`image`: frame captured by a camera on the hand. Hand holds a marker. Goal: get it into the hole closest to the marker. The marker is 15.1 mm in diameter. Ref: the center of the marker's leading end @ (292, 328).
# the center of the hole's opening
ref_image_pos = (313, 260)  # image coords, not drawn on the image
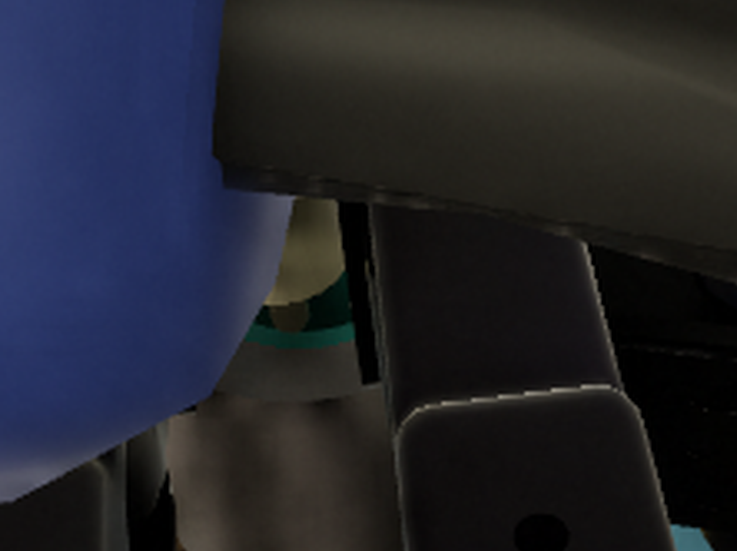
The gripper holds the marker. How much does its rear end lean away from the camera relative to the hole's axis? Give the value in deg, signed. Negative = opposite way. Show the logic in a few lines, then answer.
If it were straight, the marker would be seen about 47° from end-on
It's seen about 48° from end-on
Its rear end leans 48 - 47 = 1° away from the camera, so its leading end points toward the camera
So: 1
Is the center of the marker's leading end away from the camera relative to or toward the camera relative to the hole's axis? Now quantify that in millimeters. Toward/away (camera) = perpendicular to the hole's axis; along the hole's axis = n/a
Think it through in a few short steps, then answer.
Leading end at (292, 328), hole at (313, 260)
Gap along the axis ≈ 0.1 mm
Pushed straight in, it lands at (292, 329)
Its miss has a component of 65.0 px toward the camera
Scale that way ≈ 7.8 px/mm
Offset = 65.0 / 7.8 = 8.3 mm
So: Toward, 8.3 mm
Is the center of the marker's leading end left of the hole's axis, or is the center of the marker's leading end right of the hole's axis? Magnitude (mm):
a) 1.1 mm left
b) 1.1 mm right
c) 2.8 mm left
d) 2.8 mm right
c
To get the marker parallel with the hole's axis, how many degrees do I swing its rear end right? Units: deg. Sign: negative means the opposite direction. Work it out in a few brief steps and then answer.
Leading end at (292, 328)
10 mm back along its center line: (278, 237)
If it were straight, that would be at (277, 239)
The difference has a component of 0.7 px right
At about 11.96 px/mm, that's 0.7 / 11.96 = 0.1 mm
Its rear end leans asin(0.1 / 10) = 1° that way, so its leading end points left
So: -1
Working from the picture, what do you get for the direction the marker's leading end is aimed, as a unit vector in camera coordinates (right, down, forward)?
[0.11, 0.88, 0.45]
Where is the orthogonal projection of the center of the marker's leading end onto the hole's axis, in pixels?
(313, 259)
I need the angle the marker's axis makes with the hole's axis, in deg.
1 deg
